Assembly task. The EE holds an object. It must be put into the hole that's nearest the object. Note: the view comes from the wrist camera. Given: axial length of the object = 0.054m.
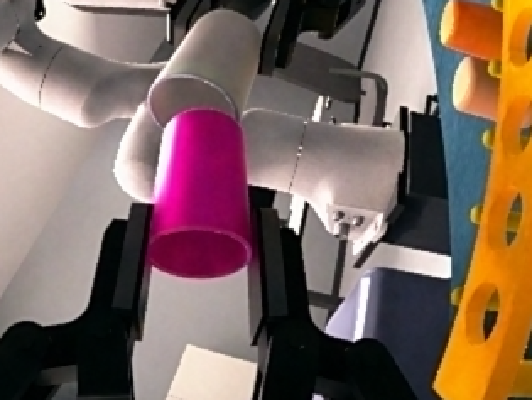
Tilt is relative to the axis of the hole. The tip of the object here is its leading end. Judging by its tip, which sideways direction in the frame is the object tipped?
Left

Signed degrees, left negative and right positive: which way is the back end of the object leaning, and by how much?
+15°

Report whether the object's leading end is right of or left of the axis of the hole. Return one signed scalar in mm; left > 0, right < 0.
-7

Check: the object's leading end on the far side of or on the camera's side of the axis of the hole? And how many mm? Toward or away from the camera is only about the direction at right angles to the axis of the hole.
far side, 3 mm

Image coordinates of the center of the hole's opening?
[192, 112]

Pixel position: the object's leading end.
[204, 132]

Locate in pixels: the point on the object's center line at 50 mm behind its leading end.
[199, 249]

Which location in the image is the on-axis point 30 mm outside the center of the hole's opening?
[165, 171]

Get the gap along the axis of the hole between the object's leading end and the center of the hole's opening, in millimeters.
4 mm

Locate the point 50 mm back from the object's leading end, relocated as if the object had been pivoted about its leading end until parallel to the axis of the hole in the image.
[157, 241]

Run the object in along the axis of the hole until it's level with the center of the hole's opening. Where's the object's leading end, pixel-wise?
[206, 125]
